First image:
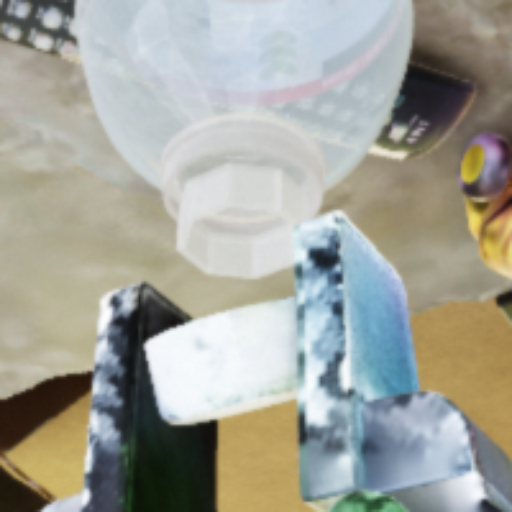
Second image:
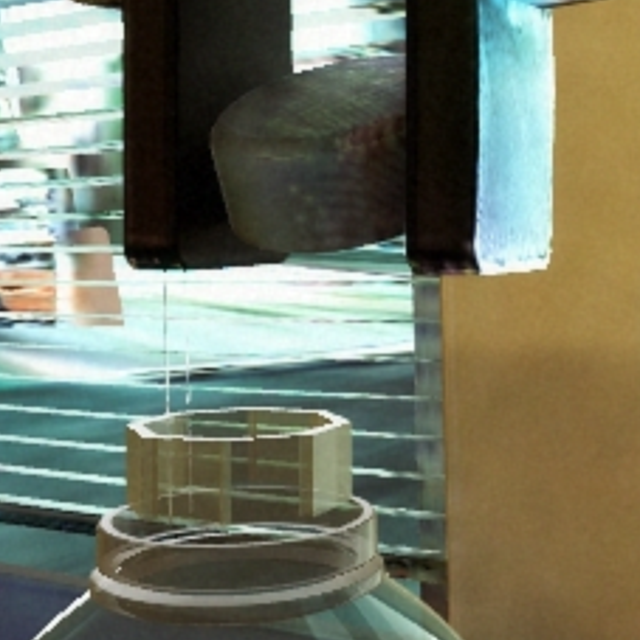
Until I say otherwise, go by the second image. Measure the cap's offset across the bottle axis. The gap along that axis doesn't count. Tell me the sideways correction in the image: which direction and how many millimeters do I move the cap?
Left, 12.0 mm
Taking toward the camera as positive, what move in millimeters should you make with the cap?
6.0 mm
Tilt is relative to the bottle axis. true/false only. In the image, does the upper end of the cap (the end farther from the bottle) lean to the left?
true
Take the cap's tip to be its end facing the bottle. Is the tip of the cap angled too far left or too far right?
Too far right
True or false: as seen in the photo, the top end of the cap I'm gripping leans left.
True
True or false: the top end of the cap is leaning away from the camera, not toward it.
False
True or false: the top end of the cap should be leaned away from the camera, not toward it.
True
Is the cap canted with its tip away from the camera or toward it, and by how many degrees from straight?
Tip away from the camera, 24°
